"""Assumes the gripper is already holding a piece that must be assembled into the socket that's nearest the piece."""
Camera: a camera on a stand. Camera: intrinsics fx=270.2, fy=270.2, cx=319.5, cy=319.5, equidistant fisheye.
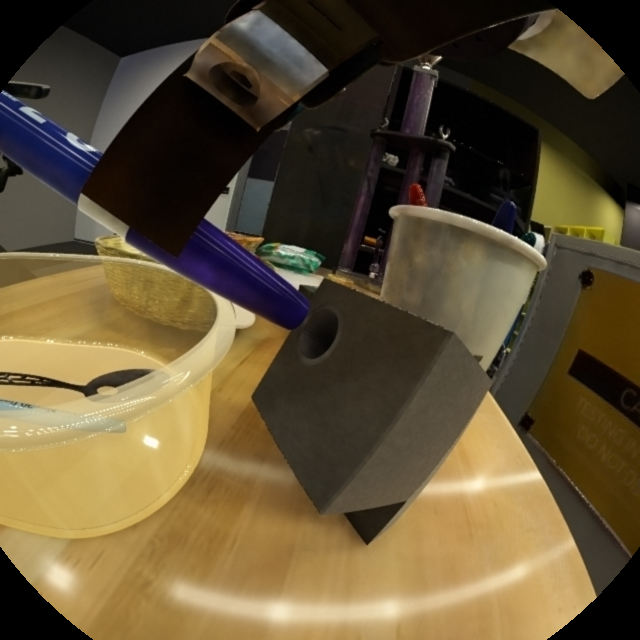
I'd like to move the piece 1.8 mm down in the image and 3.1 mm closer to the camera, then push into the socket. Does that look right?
No. That move goes the wrong way. Swing the piece's tail end 2 degrees down in the image, pivoting on its leading end. Shift the piece 1.8 mm down in the image and 3.1 mm farther from the camera. Then slide it straight in.
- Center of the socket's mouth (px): (317, 333)
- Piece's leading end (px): (296, 313)
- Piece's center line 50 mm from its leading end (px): (118, 198)
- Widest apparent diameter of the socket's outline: 55 px
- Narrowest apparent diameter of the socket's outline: 33 px
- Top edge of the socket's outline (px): (331, 309)
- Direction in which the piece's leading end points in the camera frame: [0.66, 0.44, 0.61]
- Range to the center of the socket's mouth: 7.8 cm
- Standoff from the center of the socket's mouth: 11.5 mm
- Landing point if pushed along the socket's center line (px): (326, 331)
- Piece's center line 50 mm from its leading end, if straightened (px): (114, 207)
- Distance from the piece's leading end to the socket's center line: 3.6 mm
